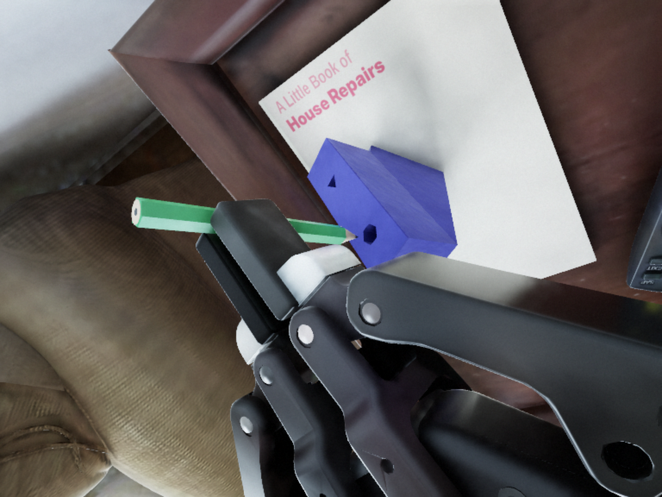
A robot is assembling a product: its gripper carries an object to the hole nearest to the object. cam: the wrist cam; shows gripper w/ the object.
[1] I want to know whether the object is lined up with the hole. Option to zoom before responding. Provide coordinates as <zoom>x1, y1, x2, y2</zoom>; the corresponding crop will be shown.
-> <zoom>280, 190, 380, 290</zoom>
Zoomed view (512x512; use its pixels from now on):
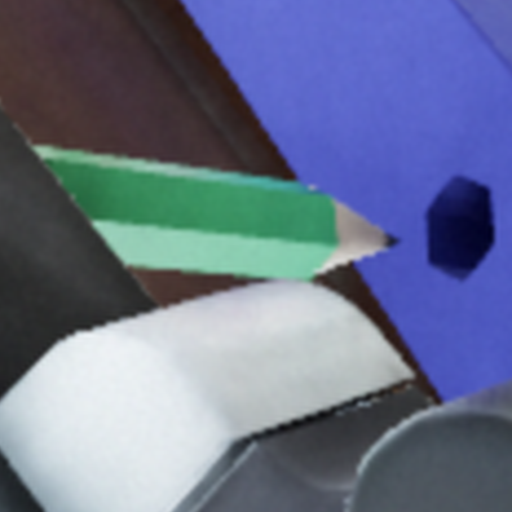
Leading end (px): (398, 242)
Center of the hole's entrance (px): (459, 227)
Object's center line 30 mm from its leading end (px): (122, 211)
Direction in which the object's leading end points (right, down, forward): [0.70, 0.05, 0.71]
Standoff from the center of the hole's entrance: 0.0014 m
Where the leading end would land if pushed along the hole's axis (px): (410, 243)

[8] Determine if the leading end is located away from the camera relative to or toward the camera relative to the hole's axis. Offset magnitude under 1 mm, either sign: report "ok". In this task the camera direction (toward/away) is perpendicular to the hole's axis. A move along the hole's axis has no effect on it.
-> Away

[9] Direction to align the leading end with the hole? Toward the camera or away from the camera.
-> Toward

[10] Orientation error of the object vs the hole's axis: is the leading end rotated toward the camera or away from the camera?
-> Away

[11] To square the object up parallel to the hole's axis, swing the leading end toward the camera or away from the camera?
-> Toward

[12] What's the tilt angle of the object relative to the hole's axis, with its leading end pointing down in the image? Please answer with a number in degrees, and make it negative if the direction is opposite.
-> 0

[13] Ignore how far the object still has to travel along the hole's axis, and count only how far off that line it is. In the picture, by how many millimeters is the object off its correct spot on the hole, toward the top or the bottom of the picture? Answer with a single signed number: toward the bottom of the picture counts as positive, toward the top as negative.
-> +1.8 mm
